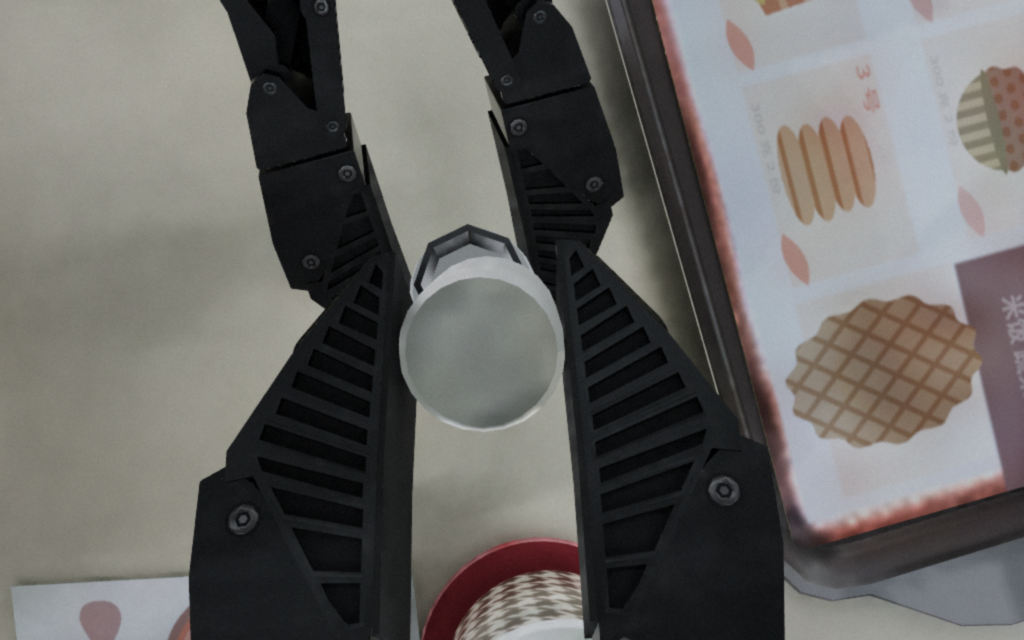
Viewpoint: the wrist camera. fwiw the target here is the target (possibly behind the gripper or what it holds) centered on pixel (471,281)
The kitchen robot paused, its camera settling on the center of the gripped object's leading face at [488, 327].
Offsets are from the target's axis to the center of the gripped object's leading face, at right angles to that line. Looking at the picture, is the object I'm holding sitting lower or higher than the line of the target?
lower

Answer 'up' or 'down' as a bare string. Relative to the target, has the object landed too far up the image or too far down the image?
down

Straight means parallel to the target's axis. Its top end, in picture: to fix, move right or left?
right

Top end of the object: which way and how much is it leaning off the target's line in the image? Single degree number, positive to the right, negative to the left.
-3°

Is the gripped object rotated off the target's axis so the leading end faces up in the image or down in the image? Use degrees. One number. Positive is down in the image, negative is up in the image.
-11

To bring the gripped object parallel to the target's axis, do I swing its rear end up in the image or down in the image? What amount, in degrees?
up, 11°
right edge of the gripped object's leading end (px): [559, 327]
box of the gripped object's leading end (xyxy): [417, 256, 559, 395]
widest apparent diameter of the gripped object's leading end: 142 px
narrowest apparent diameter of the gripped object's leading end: 138 px
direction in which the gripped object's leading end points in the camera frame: [0.02, -0.17, 0.99]

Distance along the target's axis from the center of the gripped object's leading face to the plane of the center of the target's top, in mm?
Hard to tell when looking along the axis: roughly 0 to 15 mm. A look from the side would settle it.
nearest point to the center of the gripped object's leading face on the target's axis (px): [471, 279]
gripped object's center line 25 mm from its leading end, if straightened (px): [489, 326]
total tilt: 11°
